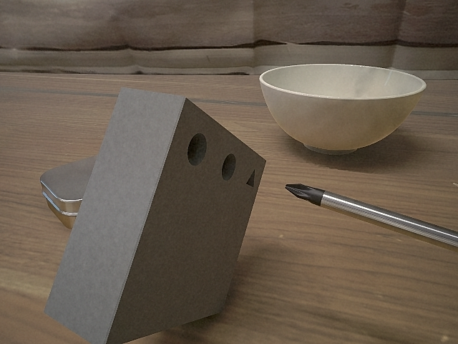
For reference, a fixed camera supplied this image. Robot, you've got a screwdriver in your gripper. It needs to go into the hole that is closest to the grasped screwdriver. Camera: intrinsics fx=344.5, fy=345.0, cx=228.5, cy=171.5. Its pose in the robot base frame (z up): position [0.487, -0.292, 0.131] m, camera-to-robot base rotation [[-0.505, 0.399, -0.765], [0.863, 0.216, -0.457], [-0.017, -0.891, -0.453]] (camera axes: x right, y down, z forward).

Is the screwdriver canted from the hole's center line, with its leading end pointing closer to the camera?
Yes
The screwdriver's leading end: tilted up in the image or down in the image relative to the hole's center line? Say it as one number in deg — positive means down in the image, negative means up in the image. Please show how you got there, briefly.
Leading end at x=285, y=186
50 mm back along its center line: x=438, y=235
If it were straight, that would be at x=442, y=225
The difference has a component of 11.2 px down in the image
At about 3.31 px/mm, that's 11.2 / 3.31 = 3.4 mm
Its rear end leans asin(3.4 / 50) = 4° that way, so its leading end points up in the image
=> -4
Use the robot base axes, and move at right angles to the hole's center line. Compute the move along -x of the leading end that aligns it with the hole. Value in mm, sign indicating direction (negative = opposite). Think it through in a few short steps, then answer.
Move down in the image ≈ -1.9 mm, along [0.50, 0.00, -0.86]
Move farther from the camera ≈ -1.3 mm, along [-0.86, 0.00, -0.50]
x: -1.9 × 0.5 + -1.3 × -0.86 = 0.2 mm
=> -0.2
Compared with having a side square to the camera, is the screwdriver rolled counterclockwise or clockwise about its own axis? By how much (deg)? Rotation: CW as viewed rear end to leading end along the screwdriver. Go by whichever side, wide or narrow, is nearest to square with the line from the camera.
Can't tell exactly from this view: somewhere between 15 deg clockwise and 14 deg counterclockwise. A closer look or another angle would help.
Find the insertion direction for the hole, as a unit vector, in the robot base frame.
[0.00, -1.00, 0.00]
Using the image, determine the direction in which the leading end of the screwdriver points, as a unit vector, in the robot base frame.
[0.01, -1.00, 0.09]
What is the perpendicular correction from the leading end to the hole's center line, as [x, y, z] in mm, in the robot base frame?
[0.1, 0.0, 2.3]
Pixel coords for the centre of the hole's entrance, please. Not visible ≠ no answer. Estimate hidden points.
x=228, y=167
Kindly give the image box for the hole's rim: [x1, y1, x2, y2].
[221, 153, 235, 180]
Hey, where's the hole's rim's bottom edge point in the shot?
x=225, y=180
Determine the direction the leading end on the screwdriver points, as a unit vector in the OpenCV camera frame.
[-0.87, -0.29, 0.41]
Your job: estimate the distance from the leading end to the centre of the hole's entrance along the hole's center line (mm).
23.9
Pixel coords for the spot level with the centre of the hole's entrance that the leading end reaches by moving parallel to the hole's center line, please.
x=229, y=172
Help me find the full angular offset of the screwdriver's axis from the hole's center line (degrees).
5
